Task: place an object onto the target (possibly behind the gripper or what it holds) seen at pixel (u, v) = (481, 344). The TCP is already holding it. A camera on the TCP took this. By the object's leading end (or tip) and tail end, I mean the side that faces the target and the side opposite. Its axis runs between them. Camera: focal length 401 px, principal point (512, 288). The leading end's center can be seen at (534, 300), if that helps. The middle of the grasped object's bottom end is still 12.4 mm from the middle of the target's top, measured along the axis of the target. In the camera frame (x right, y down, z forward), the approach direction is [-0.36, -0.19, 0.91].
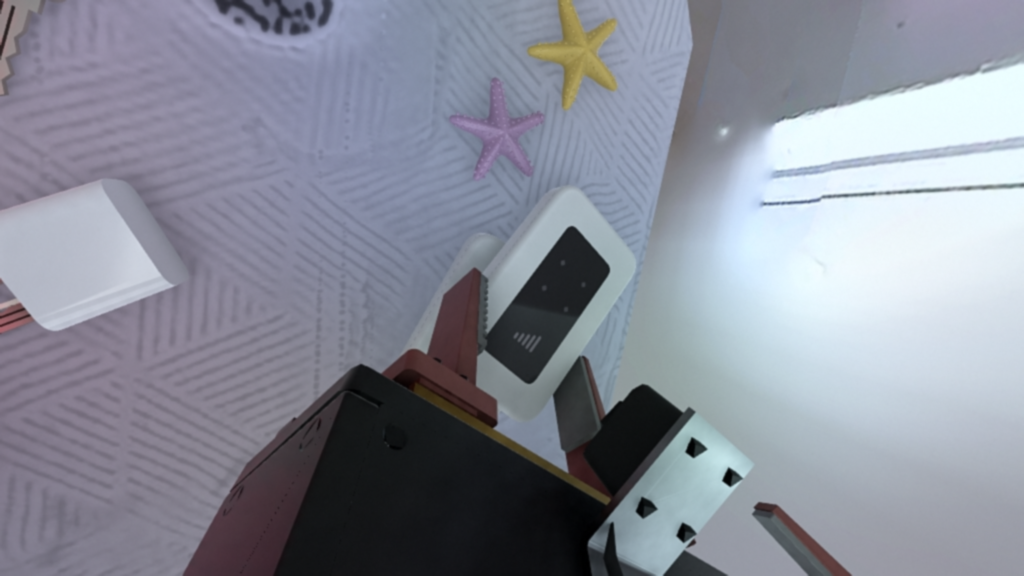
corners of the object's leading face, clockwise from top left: (554, 180), (623, 262), (515, 419), (420, 349)
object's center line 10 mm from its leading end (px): (546, 303)
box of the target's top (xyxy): [377, 228, 573, 447]
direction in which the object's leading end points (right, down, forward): [-0.46, -0.09, 0.88]
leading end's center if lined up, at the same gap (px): (489, 353)
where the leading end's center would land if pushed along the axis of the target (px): (524, 294)
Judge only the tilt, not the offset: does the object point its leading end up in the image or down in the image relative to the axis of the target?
down
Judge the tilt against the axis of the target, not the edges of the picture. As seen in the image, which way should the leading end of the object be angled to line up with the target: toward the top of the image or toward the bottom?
top
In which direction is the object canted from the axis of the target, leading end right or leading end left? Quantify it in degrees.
left, 6.5°
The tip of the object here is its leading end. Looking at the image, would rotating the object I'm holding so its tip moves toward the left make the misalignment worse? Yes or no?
Yes
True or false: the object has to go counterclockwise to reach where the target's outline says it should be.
True.
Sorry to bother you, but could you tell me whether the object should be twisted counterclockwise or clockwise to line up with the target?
Counterclockwise
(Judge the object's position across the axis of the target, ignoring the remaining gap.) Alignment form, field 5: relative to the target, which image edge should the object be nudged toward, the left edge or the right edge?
Left edge
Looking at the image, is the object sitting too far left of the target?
No
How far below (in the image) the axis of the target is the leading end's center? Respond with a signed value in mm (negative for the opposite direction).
-22.6
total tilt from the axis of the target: 8.6°
